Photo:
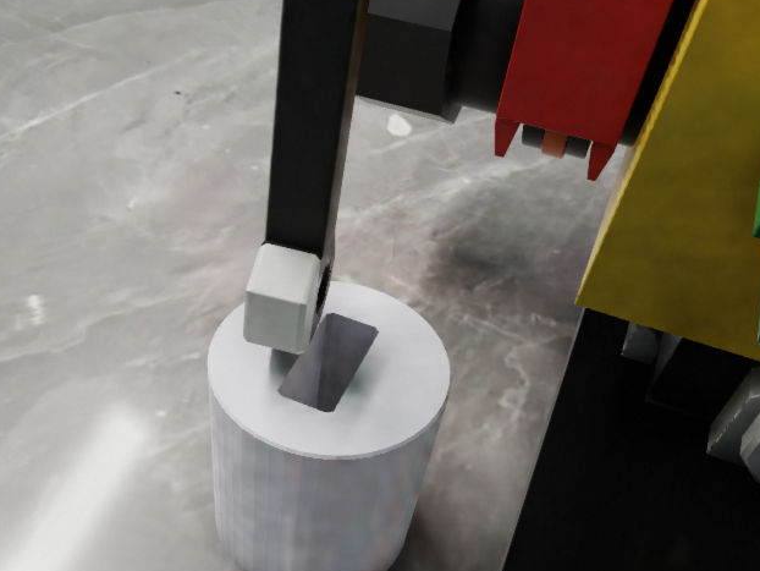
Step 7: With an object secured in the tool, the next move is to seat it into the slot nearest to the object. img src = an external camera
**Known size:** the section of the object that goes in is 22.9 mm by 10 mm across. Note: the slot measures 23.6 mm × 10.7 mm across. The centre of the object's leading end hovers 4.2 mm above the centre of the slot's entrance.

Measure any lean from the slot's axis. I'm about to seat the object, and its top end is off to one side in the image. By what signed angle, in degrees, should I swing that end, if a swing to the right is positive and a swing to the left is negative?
-2°
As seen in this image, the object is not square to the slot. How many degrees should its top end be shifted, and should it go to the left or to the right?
2 degrees, to the left
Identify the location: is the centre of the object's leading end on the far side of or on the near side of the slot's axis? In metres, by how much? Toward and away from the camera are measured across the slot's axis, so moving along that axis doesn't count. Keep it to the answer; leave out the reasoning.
0.002 m to the far side
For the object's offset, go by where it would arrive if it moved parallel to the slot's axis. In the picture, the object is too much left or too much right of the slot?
Too much left
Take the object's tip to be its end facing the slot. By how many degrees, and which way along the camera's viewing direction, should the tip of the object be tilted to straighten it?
6° away from the camera
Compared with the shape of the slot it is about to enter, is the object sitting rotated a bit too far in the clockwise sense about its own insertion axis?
No
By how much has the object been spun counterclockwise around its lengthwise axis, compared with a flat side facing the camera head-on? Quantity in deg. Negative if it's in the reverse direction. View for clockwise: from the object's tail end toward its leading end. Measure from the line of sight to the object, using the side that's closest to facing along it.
-12
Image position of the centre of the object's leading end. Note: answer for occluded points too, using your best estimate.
(286, 330)
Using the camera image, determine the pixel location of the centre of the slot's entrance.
(330, 360)
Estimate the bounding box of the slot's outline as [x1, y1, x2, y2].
[275, 311, 380, 414]
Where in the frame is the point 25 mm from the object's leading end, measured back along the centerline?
(300, 202)
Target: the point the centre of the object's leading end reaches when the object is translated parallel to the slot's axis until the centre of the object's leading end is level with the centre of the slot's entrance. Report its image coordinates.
(285, 347)
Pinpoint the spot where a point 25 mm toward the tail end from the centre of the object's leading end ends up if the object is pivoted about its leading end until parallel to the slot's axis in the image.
(293, 211)
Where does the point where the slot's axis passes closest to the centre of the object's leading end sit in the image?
(332, 343)
